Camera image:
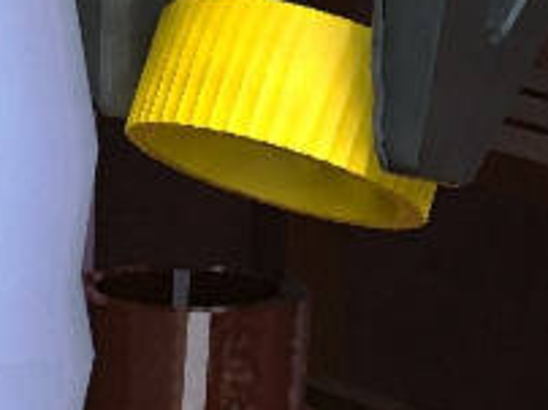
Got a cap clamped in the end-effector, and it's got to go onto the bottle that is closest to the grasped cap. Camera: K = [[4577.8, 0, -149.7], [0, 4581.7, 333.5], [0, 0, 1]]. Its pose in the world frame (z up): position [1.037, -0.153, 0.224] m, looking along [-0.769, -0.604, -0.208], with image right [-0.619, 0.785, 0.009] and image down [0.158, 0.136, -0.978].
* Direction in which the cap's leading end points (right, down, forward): [-0.30, 0.94, -0.13]
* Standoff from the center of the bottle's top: 13.5 mm
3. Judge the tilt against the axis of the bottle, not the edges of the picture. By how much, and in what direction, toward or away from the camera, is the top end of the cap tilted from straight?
21° away from the camera
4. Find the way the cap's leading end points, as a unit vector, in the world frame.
[0.44, -0.03, -0.90]
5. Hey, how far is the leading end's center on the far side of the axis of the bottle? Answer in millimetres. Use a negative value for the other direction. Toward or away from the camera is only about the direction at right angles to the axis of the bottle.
-9.7
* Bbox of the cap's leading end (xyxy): [124, 121, 425, 229]
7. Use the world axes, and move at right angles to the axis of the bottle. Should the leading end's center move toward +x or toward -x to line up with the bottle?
-x
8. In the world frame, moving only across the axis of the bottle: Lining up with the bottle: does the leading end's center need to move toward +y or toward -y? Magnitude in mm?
-y, 12.4 mm
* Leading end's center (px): x=274, y=176
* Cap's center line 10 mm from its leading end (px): x=304, y=81
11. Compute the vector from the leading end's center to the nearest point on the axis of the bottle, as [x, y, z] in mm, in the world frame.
[-3.5, -12.4, 0.0]
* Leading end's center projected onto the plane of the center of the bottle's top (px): x=271, y=309
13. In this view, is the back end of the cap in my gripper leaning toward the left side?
No
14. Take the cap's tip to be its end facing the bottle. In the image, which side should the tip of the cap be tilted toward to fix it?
Right
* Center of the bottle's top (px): x=187, y=288
